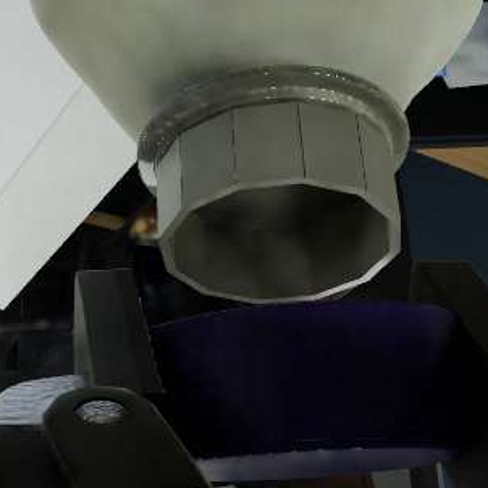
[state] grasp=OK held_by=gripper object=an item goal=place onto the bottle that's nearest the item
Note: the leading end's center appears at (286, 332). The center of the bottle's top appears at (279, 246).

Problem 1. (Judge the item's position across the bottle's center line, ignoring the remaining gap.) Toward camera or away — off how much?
14.3 mm toward the camera.
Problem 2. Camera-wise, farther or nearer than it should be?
Nearer
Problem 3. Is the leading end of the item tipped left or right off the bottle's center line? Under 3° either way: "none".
none
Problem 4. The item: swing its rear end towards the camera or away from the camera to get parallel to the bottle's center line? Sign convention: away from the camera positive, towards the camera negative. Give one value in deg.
-16
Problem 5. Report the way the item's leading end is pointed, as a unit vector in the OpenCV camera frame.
[-0.03, -0.96, 0.29]
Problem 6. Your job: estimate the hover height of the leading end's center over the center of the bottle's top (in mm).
21.4 mm
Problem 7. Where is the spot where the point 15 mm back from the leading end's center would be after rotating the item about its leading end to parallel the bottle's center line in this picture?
(295, 442)
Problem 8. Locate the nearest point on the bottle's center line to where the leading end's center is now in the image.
(290, 379)
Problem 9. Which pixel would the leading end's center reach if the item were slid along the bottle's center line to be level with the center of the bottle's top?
(274, 192)
